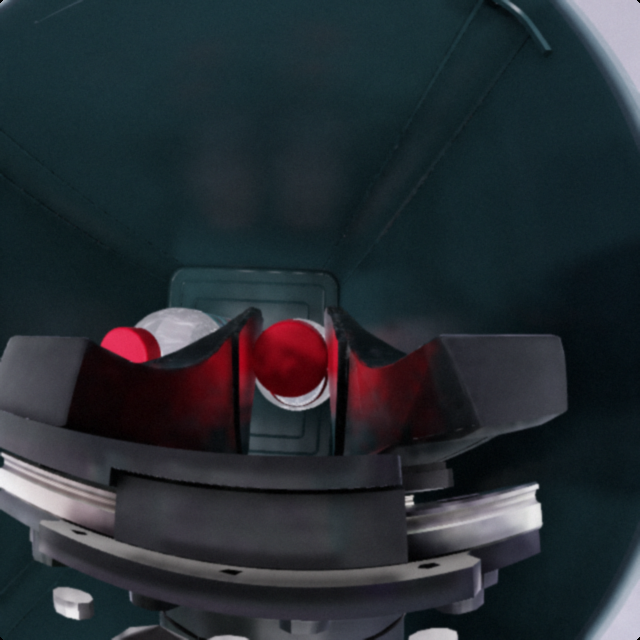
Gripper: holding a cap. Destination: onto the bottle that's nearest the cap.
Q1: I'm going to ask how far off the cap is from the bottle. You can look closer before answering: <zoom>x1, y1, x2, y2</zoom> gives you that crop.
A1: <zoom>210, 260, 380, 430</zoom>
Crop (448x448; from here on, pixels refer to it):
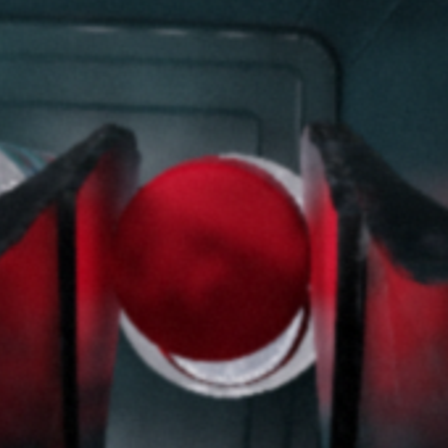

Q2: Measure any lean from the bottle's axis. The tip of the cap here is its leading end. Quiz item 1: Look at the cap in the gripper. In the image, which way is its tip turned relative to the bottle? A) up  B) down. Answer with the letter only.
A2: A

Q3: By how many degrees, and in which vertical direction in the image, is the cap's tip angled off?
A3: 6° up

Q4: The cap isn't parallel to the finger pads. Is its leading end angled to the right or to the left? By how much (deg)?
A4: 1° right

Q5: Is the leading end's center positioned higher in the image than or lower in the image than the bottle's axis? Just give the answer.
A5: higher

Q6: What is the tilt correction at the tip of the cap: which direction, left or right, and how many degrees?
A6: Left, 4°

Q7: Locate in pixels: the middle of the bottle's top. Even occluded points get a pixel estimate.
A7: (227, 316)

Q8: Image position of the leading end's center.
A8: (216, 251)

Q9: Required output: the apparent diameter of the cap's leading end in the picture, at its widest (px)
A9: 190

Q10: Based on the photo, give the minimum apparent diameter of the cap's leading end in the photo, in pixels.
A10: 185

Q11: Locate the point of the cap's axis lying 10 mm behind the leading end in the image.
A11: (210, 262)

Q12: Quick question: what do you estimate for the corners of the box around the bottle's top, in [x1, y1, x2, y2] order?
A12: [156, 245, 298, 385]

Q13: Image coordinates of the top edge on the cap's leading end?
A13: (215, 155)

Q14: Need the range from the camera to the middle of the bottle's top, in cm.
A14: 14.2 cm

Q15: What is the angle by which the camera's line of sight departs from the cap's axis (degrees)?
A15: 11

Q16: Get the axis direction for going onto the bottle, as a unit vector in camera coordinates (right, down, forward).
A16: [-0.07, 0.05, 1.00]

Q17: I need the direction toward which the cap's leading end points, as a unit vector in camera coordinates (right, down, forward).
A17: [0.00, -0.06, 1.00]

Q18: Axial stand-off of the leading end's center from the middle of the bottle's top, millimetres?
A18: Can't tell exactly when looking along the axis: probably 1 to 16 mm. A side view would settle it.

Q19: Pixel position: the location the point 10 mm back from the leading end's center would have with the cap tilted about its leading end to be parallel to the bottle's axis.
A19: (214, 255)

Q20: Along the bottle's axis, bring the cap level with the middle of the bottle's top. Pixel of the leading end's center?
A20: (216, 249)
